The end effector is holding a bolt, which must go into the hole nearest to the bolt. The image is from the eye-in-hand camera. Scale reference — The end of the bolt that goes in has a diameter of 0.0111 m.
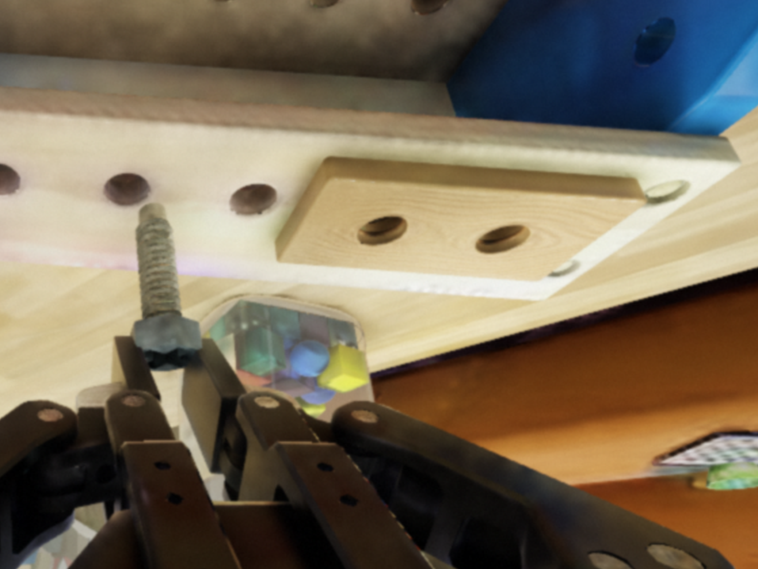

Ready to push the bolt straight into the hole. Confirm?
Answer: No. Swing the bolt's tail end 4 deg to the left and 3 deg nearer to the camera, pivoting on its leading end. Shift the bolt 0.008 m to the left and 0.002 m nearer to the camera. Then guide it straight in.
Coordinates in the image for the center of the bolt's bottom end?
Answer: (152, 210)
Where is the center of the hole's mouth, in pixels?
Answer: (126, 190)
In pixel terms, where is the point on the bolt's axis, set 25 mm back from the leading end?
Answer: (158, 279)
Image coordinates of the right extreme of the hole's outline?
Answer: (149, 189)
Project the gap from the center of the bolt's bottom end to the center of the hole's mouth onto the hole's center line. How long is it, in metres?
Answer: 0.007 m
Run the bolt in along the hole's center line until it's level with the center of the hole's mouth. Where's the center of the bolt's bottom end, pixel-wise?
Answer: (151, 193)
